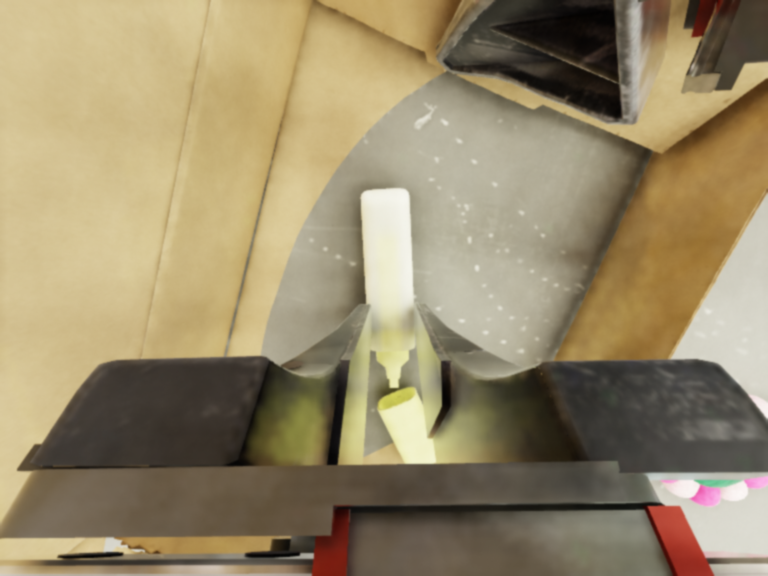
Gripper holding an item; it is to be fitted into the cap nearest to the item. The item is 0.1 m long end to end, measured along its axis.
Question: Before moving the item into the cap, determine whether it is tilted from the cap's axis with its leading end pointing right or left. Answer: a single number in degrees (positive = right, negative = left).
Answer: -20.9
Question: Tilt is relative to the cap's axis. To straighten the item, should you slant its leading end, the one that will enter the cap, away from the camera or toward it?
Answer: toward
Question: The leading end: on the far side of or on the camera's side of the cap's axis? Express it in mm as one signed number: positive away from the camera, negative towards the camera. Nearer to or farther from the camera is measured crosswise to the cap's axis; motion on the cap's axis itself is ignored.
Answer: -11
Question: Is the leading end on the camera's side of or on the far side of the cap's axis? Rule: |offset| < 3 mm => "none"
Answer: Camera's side
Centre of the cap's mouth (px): (396, 398)
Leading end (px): (394, 387)
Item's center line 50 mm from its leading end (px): (389, 294)
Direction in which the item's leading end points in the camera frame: [0.05, 0.98, 0.17]
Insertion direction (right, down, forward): [0.41, 0.90, 0.15]
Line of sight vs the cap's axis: 62.4°
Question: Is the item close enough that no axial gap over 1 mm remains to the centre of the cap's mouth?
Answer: No
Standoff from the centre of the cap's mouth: 12 mm
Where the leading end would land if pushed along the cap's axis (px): (403, 405)
